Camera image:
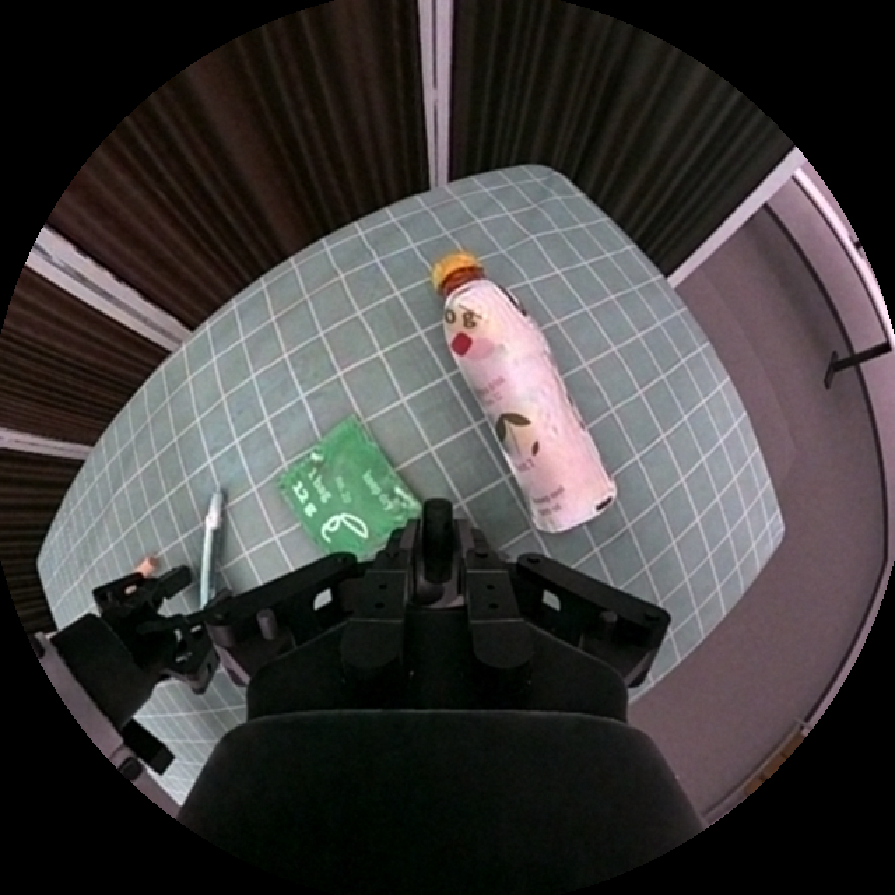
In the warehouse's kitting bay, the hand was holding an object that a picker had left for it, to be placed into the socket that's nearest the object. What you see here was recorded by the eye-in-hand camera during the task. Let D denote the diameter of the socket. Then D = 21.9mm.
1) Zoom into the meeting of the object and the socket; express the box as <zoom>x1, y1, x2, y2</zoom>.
<zoom>370, 460, 530, 620</zoom>
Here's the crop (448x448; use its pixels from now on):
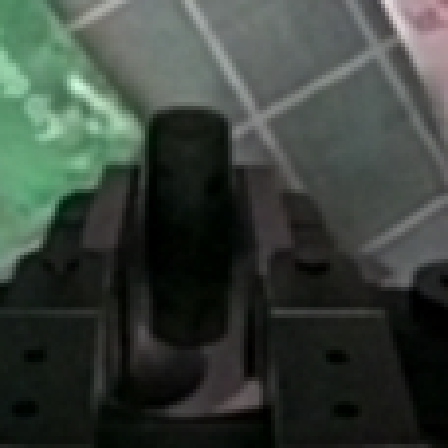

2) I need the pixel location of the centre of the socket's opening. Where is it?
(151, 365)

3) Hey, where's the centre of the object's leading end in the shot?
(189, 320)

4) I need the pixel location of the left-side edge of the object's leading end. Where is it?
(145, 322)

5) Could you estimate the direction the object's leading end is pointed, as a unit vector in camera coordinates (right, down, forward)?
[-0.01, 0.96, 0.28]

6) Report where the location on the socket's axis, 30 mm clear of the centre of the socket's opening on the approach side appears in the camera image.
(140, 258)

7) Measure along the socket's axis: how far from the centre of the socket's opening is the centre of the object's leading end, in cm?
1.36 cm

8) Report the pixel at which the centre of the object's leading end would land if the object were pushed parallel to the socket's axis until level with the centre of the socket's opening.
(191, 366)

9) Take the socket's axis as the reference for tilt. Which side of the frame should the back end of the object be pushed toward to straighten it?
Left

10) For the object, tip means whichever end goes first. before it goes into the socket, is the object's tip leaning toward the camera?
yes

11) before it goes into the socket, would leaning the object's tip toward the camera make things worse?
yes
